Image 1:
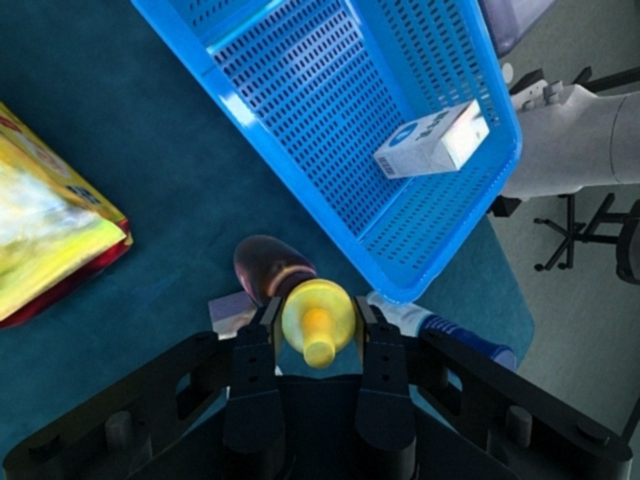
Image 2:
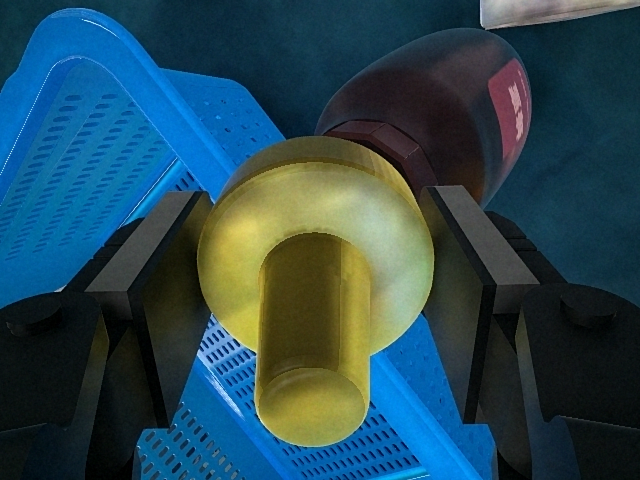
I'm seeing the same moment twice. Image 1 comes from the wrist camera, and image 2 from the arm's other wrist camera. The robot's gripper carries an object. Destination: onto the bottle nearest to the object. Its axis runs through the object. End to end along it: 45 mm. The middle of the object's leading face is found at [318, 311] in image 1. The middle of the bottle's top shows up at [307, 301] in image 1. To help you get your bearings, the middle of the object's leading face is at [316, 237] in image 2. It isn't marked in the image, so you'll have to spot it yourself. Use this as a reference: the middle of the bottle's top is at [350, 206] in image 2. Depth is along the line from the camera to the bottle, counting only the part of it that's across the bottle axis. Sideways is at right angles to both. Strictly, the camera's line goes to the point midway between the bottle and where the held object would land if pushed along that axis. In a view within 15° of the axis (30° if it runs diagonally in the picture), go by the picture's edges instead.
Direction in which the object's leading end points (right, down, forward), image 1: [-0.01, -0.14, 0.99]
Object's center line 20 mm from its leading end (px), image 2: [315, 293]
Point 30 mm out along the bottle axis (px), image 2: [283, 266]
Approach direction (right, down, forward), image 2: [0.44, -0.40, 0.80]
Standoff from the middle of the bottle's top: 1.8 cm
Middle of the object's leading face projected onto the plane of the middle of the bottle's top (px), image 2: [351, 206]
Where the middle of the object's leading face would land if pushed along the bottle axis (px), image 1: [306, 301]

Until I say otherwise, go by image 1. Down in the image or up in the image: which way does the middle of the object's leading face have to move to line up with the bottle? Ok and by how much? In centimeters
0.0 cm

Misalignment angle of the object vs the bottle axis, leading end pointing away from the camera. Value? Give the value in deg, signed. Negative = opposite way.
18.7

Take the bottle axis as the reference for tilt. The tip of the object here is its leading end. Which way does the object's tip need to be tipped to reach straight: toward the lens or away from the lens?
Toward the lens, by 18.7°.

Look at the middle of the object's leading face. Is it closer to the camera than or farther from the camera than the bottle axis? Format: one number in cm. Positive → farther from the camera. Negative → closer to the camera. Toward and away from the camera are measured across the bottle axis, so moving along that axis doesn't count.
0.0

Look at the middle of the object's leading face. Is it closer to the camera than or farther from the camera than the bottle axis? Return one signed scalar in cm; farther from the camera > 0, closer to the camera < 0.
0.0

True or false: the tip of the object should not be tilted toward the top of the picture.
True

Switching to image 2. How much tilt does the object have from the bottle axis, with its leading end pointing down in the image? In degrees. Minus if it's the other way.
-18.3

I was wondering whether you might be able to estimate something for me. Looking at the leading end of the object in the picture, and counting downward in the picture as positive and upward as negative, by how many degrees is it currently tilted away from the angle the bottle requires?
-18.3°
